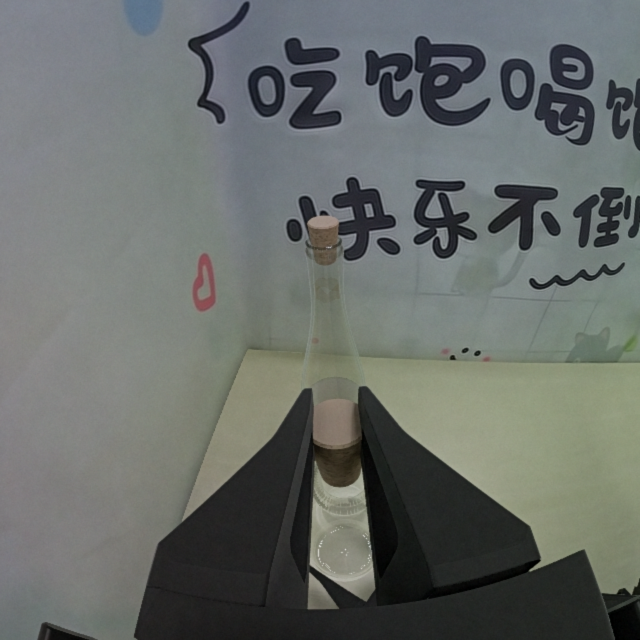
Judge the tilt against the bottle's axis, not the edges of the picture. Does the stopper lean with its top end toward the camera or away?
away
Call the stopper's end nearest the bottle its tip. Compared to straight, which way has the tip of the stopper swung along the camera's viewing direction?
Toward the camera
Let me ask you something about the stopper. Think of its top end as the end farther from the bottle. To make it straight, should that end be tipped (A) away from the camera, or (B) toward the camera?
B
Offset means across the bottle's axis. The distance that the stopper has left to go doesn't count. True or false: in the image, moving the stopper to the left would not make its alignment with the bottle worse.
False
